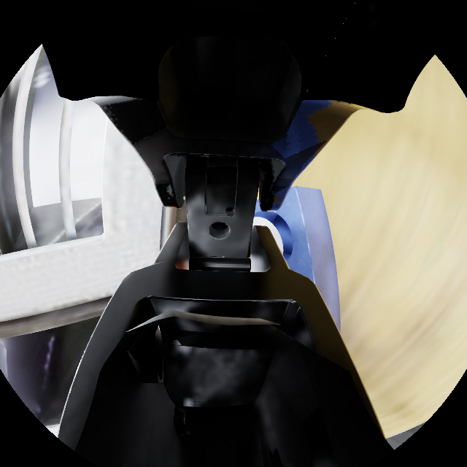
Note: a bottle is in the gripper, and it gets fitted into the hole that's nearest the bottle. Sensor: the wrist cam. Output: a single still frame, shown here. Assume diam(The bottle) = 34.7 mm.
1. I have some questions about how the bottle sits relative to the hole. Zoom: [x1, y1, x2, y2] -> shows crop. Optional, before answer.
[200, 190, 330, 320]
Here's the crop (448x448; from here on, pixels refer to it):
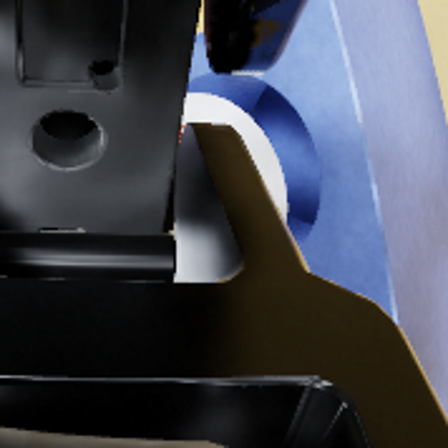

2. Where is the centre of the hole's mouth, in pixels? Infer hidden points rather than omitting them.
[228, 174]

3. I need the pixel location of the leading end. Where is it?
[207, 192]

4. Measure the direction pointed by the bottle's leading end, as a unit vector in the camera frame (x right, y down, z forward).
[0.76, -0.16, 0.63]

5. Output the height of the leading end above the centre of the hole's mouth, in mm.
9.8

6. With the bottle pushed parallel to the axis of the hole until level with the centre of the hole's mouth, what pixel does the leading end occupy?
[239, 181]

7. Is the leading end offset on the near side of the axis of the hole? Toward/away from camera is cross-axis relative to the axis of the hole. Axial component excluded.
Yes

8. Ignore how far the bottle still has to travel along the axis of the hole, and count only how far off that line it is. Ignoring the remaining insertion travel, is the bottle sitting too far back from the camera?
No.

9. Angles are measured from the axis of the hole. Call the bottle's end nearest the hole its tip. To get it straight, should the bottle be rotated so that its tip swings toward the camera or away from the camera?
Away from the camera

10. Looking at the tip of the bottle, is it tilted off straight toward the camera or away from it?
Toward
